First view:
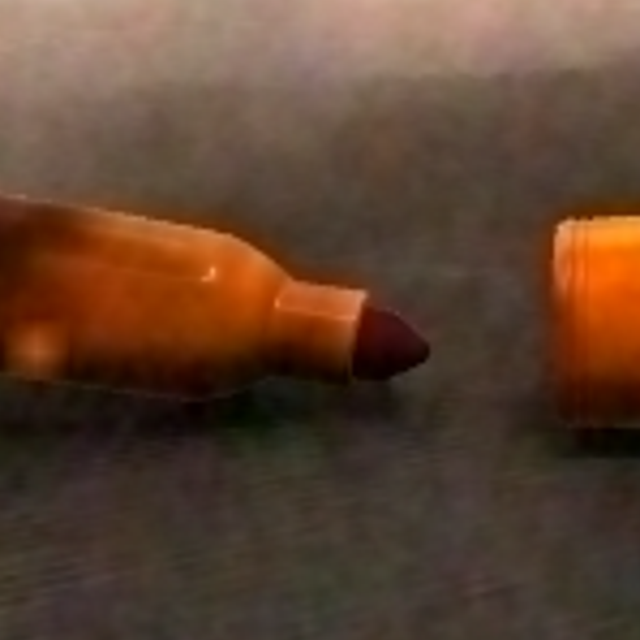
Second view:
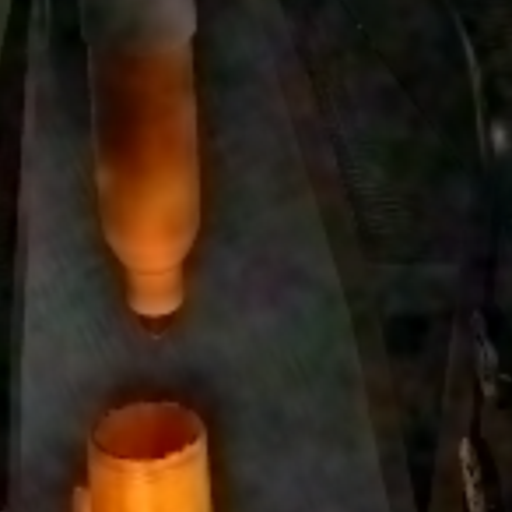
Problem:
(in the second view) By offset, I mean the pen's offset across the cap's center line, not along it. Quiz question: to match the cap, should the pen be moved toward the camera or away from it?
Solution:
Toward it
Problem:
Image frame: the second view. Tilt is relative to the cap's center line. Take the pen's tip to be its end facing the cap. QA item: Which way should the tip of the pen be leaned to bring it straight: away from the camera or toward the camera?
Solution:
The tip should be leaned 11° toward the camera.
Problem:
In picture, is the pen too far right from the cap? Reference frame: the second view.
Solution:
Yes
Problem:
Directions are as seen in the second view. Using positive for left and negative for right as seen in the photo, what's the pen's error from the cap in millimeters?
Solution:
-1.9 mm
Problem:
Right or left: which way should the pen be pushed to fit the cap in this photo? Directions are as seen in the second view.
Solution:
It should be pushed to the left.
